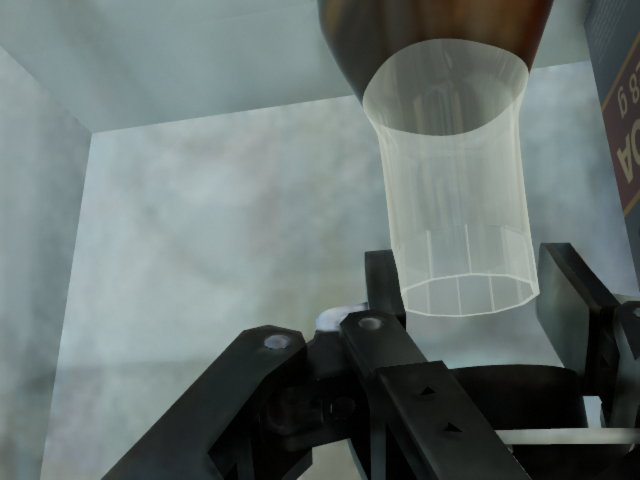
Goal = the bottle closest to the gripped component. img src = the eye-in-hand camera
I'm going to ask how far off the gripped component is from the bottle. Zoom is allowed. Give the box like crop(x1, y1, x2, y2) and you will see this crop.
crop(340, 150, 640, 450)
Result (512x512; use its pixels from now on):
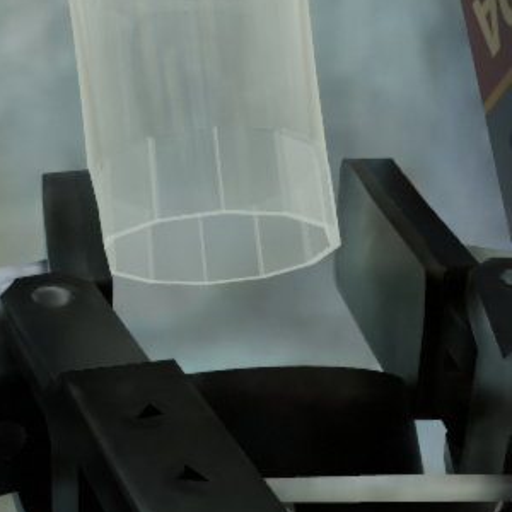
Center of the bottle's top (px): (213, 251)
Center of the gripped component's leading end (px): (247, 396)
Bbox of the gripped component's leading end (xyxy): [96, 365, 406, 419]
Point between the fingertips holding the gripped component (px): (210, 223)
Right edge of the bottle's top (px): (341, 241)
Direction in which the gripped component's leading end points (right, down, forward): [-0.02, -0.93, 0.38]
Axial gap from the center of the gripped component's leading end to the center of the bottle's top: 21.4 mm
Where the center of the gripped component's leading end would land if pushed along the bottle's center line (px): (231, 244)
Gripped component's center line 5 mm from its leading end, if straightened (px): (251, 434)
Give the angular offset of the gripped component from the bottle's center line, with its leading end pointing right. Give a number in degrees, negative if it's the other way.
-0.5
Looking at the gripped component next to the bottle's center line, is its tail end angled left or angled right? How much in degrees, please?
0.5° right
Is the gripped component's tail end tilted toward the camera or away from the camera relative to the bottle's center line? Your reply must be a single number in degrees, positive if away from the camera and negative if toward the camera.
0.3
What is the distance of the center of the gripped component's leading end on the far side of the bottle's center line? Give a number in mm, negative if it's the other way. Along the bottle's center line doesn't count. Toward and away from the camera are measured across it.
-2.7
